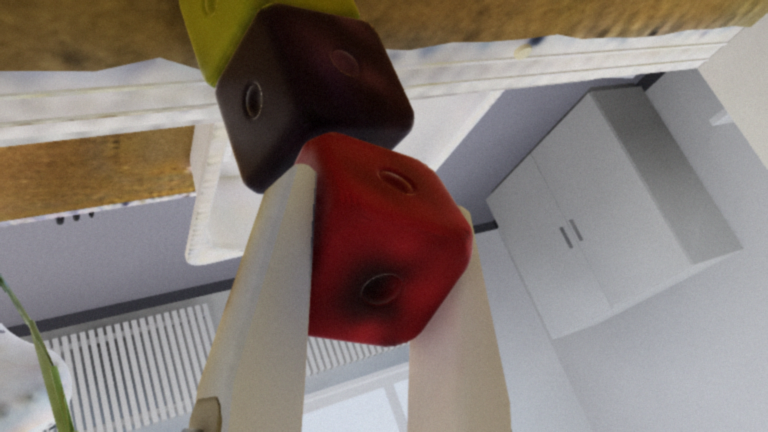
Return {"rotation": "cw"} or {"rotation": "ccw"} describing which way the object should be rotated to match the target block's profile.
{"rotation": "ccw"}
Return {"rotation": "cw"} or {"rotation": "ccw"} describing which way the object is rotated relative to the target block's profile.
{"rotation": "cw"}
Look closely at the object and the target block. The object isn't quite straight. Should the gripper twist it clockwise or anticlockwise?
anticlockwise
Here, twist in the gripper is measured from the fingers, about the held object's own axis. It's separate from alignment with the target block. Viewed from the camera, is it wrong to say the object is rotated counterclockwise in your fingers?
Yes
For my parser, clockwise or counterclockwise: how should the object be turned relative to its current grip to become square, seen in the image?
counterclockwise
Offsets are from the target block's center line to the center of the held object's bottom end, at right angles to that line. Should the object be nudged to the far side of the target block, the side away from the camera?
Yes
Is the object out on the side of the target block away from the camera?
No
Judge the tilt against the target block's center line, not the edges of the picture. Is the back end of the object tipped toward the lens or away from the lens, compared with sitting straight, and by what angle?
Toward the lens, 28°
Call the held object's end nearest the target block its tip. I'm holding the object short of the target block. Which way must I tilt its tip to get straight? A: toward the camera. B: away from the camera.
A
